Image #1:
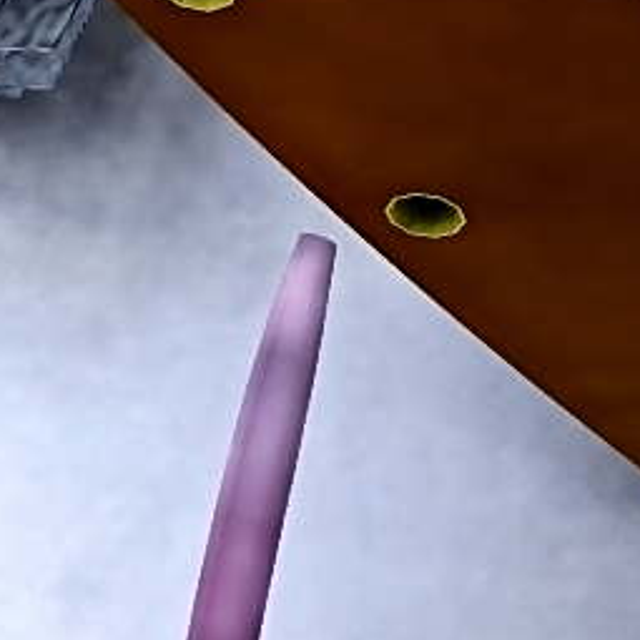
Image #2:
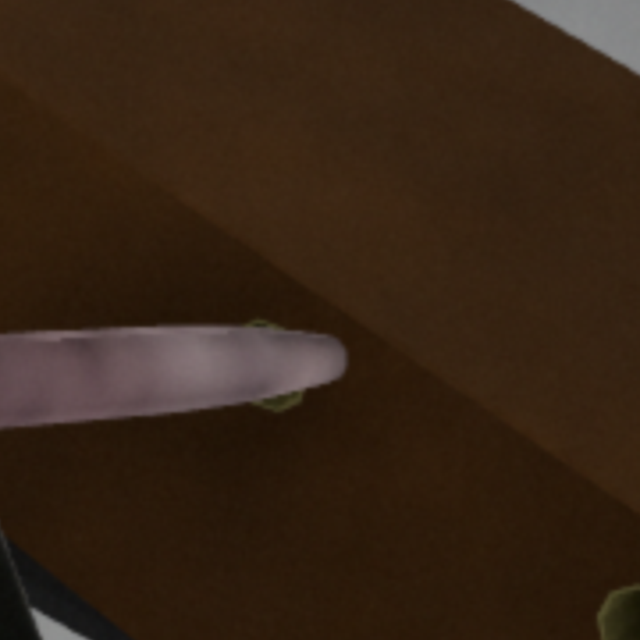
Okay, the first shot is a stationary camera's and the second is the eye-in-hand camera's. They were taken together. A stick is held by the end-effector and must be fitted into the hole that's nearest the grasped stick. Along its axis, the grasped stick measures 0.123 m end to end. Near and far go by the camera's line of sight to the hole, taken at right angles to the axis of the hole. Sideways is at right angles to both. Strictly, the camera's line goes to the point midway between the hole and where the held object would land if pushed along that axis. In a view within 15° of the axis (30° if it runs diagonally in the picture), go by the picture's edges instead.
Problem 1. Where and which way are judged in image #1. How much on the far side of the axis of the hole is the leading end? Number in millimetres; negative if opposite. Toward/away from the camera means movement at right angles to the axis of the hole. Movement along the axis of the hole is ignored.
-0.5
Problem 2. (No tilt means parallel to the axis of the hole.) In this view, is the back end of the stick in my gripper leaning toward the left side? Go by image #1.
Yes
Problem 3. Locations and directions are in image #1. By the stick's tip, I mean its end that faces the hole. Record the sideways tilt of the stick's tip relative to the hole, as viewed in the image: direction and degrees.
Right, 6°
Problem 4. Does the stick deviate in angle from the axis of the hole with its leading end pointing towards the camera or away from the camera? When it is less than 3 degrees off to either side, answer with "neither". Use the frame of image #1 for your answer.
towards
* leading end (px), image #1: [318, 240]
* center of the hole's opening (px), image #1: [425, 216]
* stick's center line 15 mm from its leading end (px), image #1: [261, 460]
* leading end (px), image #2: [326, 358]
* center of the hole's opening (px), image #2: [267, 365]
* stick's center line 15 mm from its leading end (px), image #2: [164, 369]
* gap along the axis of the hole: 3.6 mm
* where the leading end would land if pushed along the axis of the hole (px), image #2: [362, 339]
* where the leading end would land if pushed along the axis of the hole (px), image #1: [326, 194]
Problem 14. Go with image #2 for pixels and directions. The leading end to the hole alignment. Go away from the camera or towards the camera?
away
